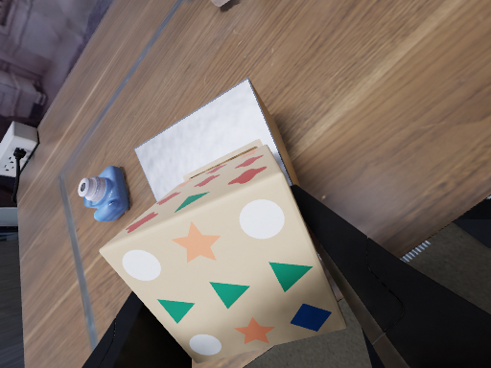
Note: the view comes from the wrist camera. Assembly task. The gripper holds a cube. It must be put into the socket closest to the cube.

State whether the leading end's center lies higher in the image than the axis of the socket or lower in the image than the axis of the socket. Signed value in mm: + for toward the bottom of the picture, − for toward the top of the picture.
-1.0
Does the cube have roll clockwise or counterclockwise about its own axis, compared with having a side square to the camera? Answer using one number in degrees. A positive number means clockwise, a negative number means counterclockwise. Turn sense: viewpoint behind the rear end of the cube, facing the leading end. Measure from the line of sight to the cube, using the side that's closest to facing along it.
-33
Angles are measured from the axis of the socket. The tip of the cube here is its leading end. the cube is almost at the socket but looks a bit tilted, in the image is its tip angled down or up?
its tip is angled up.
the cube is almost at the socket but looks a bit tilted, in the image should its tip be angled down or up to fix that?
its tip should be angled down.
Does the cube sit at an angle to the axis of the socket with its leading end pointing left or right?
Left
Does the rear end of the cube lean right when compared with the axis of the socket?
Yes
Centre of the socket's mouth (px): (236, 201)
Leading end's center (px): (241, 206)
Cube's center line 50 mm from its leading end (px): (231, 274)
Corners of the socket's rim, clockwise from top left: (187, 178), (257, 145), (291, 226), (218, 249)
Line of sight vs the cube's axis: 27 degrees
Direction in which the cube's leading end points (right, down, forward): [0.05, -0.33, 0.94]
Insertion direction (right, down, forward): [0.28, -0.13, 0.95]
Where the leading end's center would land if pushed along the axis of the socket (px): (249, 200)
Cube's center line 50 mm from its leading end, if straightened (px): (196, 244)
